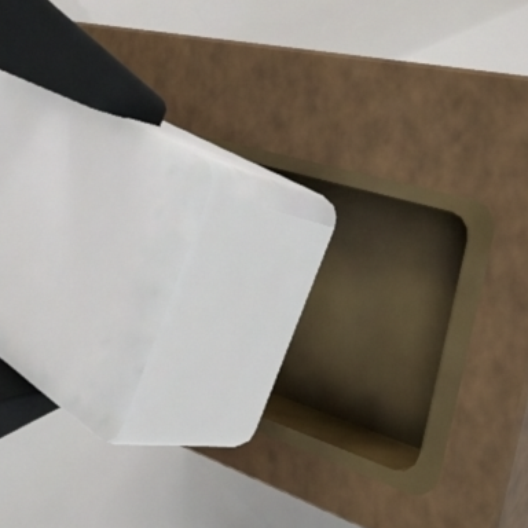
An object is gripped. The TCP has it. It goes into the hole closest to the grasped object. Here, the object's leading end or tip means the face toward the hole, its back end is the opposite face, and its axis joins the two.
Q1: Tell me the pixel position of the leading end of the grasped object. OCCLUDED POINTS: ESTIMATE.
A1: (168, 252)
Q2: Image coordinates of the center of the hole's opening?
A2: (275, 292)
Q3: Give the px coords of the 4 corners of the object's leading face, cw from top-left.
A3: (102, 93), (352, 198), (252, 453), (30, 295)
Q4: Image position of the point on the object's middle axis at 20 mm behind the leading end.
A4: (49, 226)
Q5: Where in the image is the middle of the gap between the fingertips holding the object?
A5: (93, 236)
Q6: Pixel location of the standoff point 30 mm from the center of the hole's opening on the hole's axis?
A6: (126, 288)
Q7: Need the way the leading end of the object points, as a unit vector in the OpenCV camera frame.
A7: [0.63, 0.16, 0.76]
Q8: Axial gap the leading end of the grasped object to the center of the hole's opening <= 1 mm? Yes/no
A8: No
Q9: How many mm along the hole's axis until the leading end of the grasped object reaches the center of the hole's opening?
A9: 14.3 mm
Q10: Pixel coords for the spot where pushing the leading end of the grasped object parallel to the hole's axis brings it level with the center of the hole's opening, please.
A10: (234, 257)
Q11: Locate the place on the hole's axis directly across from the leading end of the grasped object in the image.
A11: (211, 290)
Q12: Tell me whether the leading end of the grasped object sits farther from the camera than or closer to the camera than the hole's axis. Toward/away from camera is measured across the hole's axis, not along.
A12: Farther
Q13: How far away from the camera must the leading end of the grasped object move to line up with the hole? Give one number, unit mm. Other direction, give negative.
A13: -8.0
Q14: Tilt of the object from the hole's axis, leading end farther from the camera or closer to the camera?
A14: Closer
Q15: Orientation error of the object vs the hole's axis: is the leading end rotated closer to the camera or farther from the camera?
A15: Closer
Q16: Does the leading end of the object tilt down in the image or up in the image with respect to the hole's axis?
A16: Down
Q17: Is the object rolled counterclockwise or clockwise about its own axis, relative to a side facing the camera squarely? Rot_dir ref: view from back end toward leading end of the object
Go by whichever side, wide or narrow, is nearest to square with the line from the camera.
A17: Clockwise
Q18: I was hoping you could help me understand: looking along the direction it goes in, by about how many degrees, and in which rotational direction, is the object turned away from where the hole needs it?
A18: 8° clockwise
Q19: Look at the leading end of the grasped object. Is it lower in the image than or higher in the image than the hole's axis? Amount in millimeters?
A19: Higher, 4.8 mm
